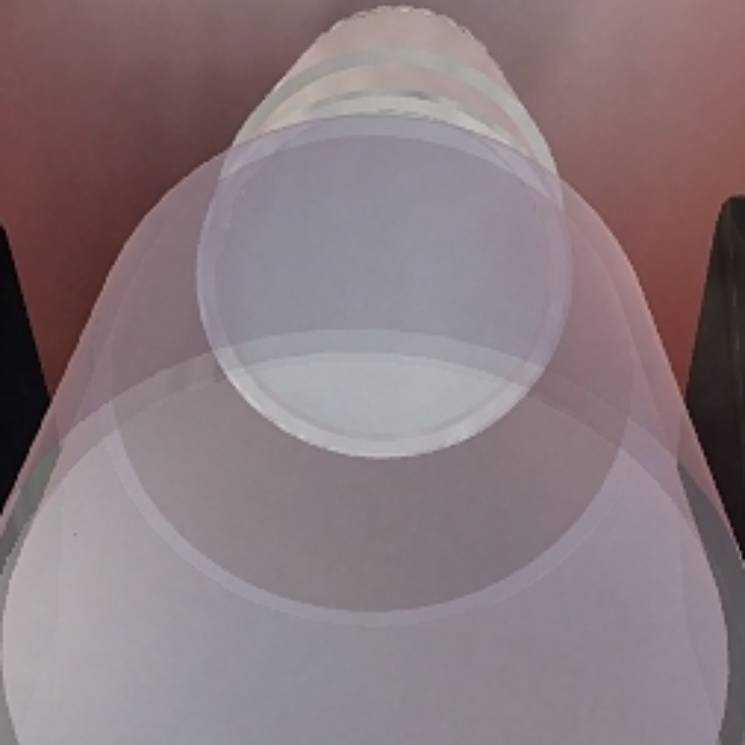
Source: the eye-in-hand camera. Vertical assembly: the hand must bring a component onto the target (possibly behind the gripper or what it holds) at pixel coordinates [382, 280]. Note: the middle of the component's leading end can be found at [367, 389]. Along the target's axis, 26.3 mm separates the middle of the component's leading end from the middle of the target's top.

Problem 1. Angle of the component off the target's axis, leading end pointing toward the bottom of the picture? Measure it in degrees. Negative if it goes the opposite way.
-9
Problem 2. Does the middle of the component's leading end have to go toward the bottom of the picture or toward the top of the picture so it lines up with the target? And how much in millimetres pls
down, 0.3 mm
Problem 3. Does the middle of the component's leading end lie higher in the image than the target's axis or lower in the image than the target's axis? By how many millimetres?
higher, 0.3 mm
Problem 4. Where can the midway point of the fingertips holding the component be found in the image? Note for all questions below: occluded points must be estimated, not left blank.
[358, 327]
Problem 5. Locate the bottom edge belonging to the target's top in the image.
[376, 460]
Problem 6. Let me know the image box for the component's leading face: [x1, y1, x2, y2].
[88, 111, 654, 629]
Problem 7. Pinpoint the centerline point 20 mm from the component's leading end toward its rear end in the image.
[358, 628]
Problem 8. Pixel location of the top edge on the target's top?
[388, 87]
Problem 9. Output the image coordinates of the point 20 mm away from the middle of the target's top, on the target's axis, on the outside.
[375, 362]
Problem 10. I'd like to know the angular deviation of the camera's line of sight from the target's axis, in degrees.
11°
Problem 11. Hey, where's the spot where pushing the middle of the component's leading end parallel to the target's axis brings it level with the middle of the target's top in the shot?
[377, 274]
